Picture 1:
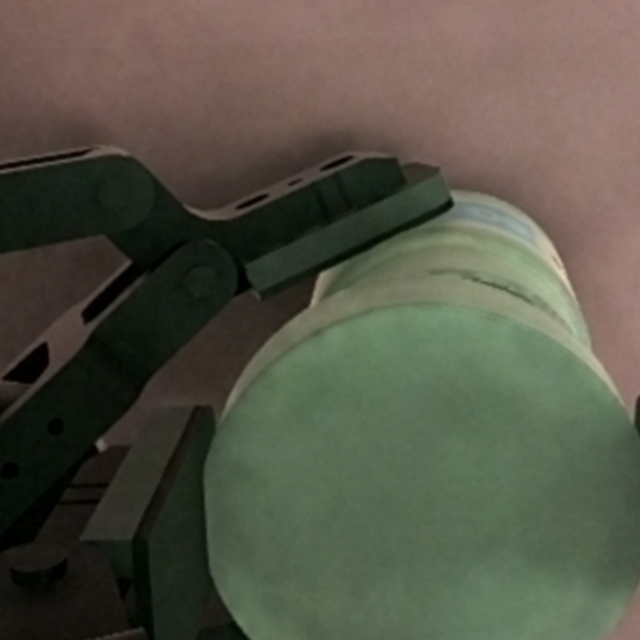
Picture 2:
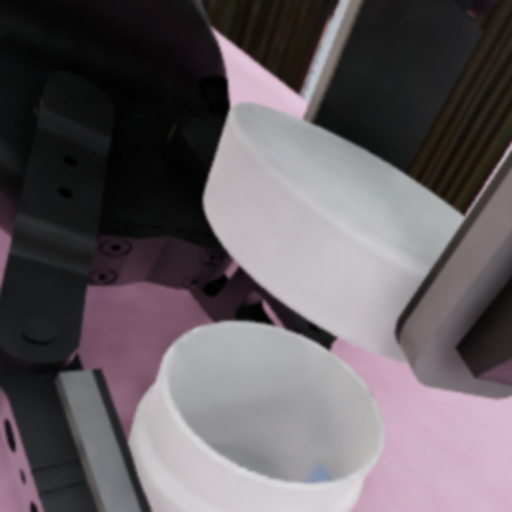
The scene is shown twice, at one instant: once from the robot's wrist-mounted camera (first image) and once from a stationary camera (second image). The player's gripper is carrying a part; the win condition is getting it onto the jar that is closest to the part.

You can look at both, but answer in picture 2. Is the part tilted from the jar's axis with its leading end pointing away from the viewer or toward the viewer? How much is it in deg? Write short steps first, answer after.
If it were straight, the part would be seen about 69° from end-on
It's seen about 70° from end-on
Its rear end leans 70 - 69 = 1° away from the viewer, so its leading end points toward the viewer
=> toward, 1 deg

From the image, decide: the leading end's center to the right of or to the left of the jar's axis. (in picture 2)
right

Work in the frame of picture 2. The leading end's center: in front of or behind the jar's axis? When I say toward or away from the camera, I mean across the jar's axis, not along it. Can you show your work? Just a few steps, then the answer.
Picture 2: leading end at [365, 269], jar at [287, 392]
Picture 1: leading end at [424, 472], jar at [444, 409]
Let g be the gap along the axis, d the offset away from picture 2's camera, and s the offset to the right in picture 2
s ≈ 2.0 mm
In picture 2 it looks 25.8 mm out along the axis: 0.77 g + 0.64 d - 0.01 s = 25.8
In picture 1 it looks -3.1 mm across the axis (right is positive): -0.85 d + 0.53 s = -3.1
Solving: g = 29.5 mm, d = 4.9 mm
=> behind
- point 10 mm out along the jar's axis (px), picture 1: [446, 437]
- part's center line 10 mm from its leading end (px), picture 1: [424, 509]
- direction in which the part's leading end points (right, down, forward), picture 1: [0.00, -0.21, 0.98]
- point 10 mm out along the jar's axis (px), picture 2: [306, 356]
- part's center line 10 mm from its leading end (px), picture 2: [392, 219]
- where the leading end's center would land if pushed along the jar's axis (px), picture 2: [303, 383]
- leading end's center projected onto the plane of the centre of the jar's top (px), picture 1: [423, 384]

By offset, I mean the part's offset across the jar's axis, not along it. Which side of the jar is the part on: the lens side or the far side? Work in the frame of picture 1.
the lens side

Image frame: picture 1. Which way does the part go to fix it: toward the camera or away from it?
Away from the camera, 4.3 mm.

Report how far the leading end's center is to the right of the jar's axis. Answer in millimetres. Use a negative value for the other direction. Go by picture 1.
-3.2

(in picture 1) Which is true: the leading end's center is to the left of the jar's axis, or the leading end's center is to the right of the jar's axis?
left
